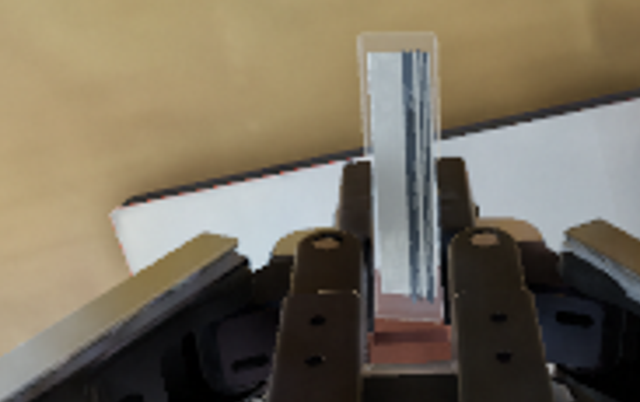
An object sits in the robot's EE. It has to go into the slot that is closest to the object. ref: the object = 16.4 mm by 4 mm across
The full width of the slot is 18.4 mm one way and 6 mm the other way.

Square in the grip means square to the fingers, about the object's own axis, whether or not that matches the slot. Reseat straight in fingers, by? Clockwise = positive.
-12°
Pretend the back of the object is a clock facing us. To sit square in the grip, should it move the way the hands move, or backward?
It should move backward, 12°.
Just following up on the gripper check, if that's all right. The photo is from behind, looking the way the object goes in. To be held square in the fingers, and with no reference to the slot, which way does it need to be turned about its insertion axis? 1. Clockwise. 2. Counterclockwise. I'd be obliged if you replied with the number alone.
2
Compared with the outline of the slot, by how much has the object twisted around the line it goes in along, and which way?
Clockwise, 12°.
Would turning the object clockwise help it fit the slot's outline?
No.
